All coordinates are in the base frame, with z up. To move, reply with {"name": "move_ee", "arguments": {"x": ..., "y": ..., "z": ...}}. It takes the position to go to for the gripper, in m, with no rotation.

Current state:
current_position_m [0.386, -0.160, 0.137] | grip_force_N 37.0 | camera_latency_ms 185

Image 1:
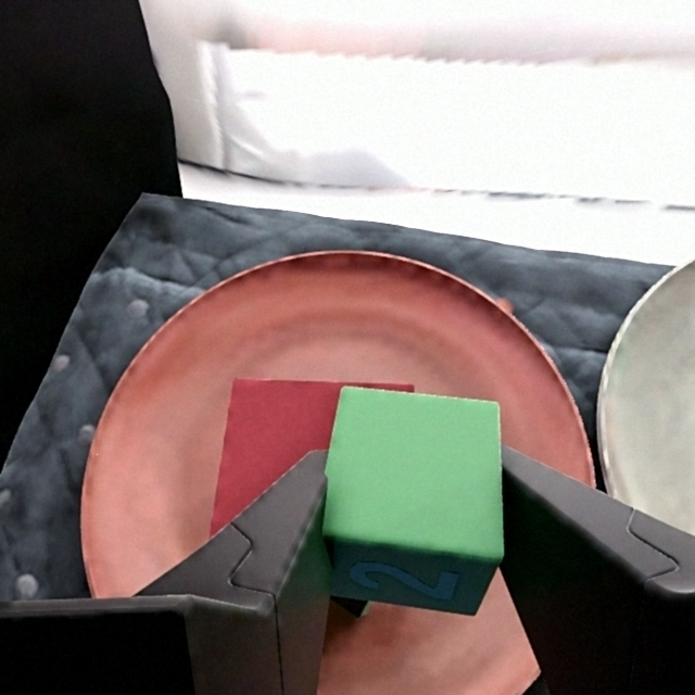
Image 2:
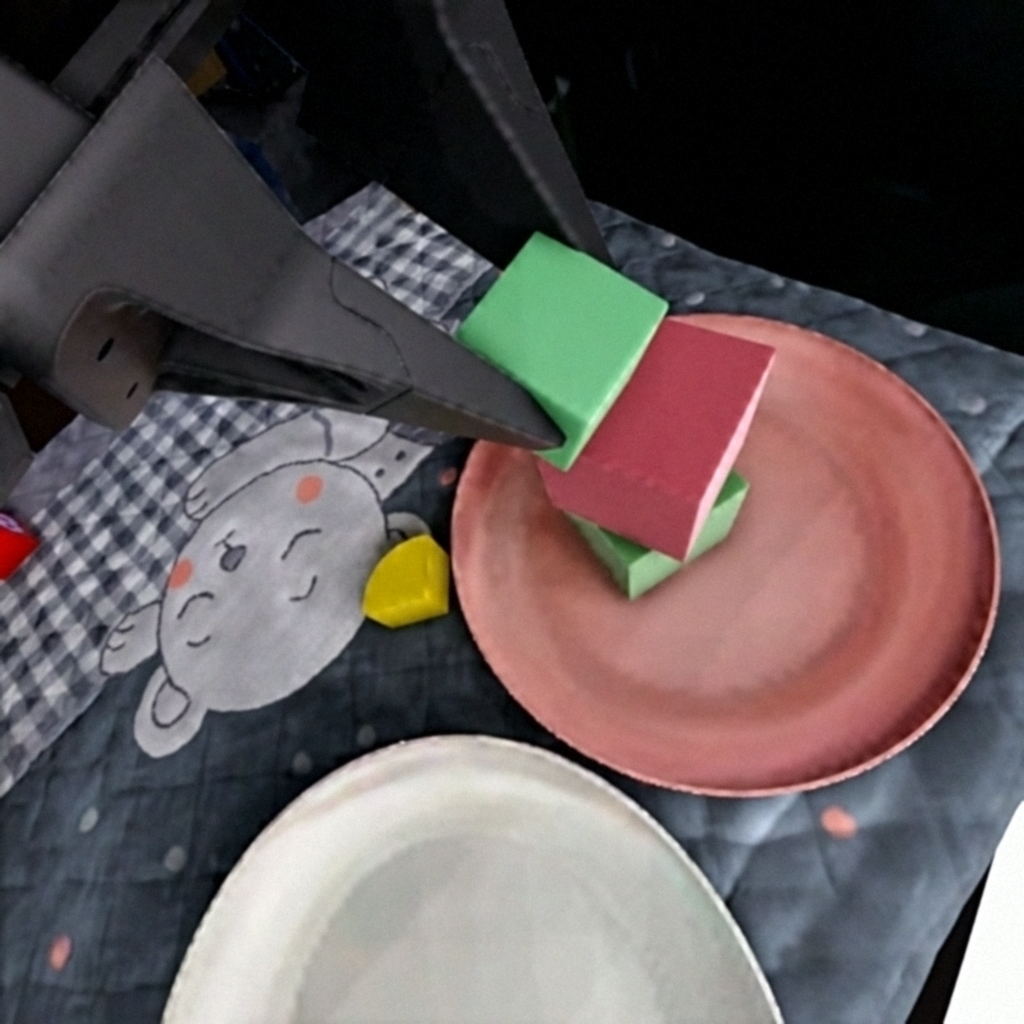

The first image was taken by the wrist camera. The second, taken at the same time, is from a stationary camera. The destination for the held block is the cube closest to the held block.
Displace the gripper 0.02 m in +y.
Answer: {"name": "move_ee", "arguments": {"x": 0.386, "y": -0.140, "z": 0.137}}
